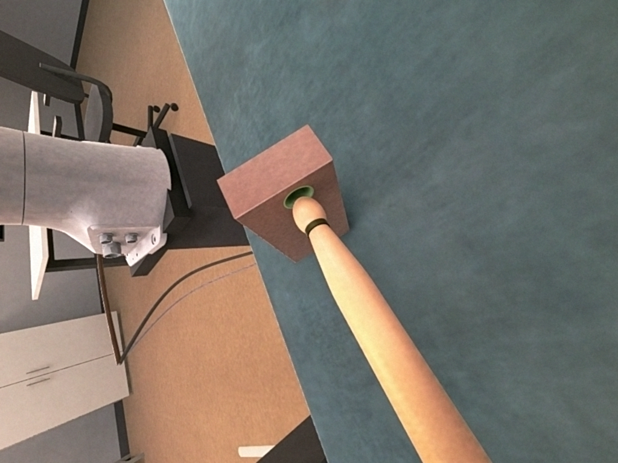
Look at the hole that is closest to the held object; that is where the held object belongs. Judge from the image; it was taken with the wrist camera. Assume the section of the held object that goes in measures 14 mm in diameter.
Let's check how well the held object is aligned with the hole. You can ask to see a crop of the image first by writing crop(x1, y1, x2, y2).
crop(220, 170, 360, 310)
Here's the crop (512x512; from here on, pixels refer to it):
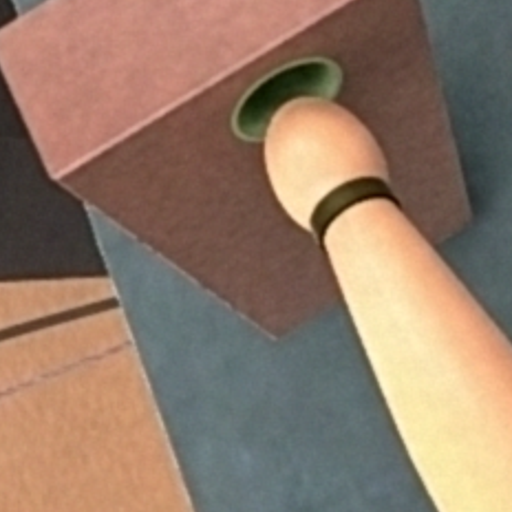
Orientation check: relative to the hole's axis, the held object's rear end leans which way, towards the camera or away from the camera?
towards
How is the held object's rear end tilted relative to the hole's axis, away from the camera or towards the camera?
towards
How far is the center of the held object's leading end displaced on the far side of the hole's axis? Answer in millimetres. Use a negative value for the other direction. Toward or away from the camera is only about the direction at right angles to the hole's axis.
1.8
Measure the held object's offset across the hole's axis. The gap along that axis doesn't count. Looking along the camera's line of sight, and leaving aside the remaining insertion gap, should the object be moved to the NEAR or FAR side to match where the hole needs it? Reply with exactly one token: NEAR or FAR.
NEAR
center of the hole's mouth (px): (287, 101)
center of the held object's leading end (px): (292, 111)
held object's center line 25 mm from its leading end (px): (376, 252)
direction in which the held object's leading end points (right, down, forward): [-0.41, -0.72, 0.55]
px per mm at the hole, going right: 7.7
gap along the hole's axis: 0.6 mm
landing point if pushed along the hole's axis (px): (290, 107)
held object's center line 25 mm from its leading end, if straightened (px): (385, 266)
